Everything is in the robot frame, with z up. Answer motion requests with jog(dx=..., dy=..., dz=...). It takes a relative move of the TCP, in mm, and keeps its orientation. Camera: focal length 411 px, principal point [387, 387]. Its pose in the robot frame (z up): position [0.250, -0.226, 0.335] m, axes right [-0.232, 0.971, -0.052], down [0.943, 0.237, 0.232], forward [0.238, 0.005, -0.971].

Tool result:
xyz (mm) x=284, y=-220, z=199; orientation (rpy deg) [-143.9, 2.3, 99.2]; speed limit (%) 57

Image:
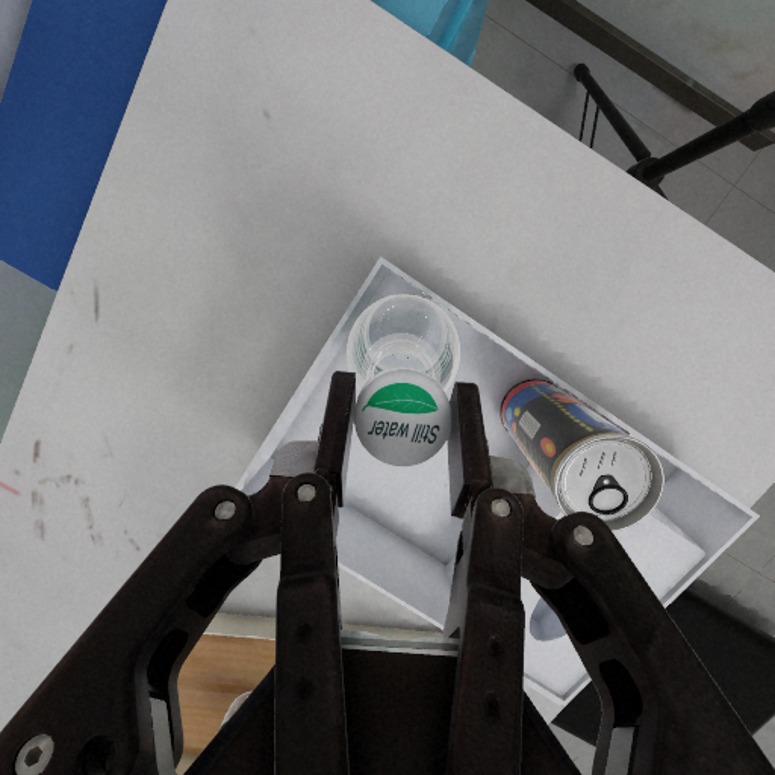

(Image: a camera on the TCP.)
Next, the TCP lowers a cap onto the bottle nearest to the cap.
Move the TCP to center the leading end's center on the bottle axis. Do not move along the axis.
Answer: jog(dx=-9, dy=-3, dz=0)
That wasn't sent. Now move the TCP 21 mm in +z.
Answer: jog(dx=0, dy=0, dz=21)
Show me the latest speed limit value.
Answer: 57%
